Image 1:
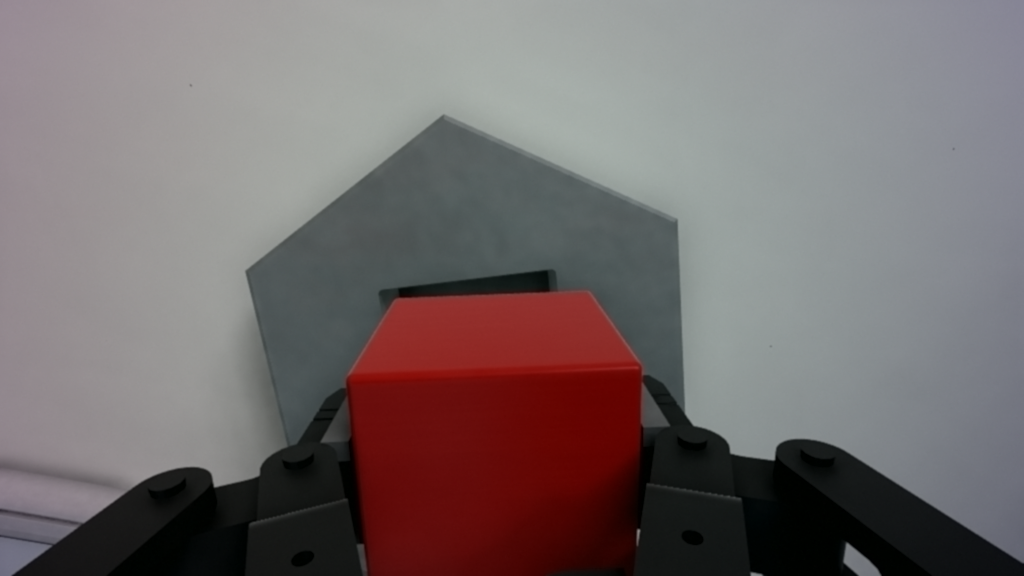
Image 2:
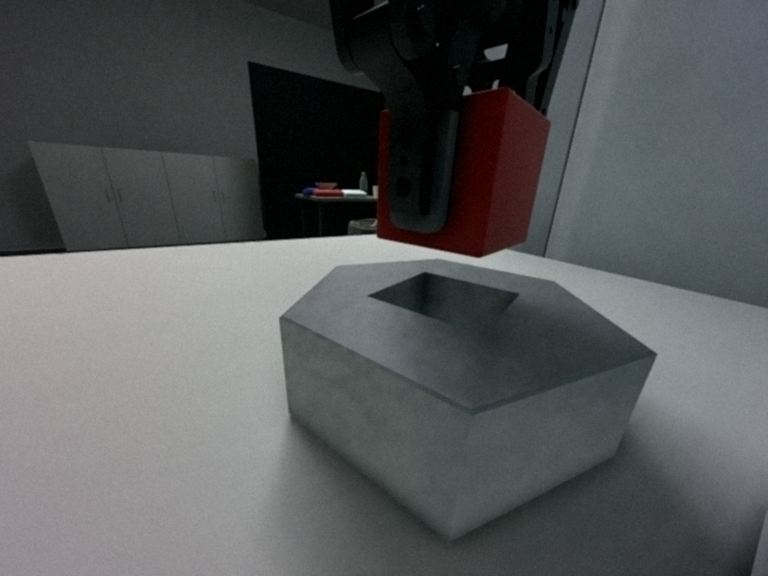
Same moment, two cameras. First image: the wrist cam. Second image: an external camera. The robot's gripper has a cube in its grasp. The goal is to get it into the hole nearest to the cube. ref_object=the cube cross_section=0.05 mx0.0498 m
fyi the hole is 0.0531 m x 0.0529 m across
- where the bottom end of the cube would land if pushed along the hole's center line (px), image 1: (495, 351)
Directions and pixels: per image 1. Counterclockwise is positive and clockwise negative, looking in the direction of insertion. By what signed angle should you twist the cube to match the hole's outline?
+5°
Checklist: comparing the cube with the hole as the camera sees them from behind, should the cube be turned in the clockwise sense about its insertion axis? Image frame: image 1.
No
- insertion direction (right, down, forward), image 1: [-0.04, -0.25, 0.97]
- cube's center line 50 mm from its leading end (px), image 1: (500, 501)
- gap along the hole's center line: 24.2 mm
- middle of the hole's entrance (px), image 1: (478, 362)
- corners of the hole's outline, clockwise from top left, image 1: (377, 290), (555, 268), (571, 428), (406, 449)
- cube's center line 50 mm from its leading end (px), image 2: (467, 115)
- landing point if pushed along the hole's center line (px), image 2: (446, 290)
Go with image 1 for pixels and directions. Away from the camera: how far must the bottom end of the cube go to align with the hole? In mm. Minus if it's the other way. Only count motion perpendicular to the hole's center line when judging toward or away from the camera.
+3.6
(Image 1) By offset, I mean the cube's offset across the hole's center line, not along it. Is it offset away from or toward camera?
Toward
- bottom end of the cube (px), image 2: (452, 240)
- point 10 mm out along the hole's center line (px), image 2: (448, 274)
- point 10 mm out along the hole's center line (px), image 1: (477, 375)
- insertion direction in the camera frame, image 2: [-0.04, 0.94, 0.34]
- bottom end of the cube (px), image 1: (496, 384)
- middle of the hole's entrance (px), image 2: (446, 294)
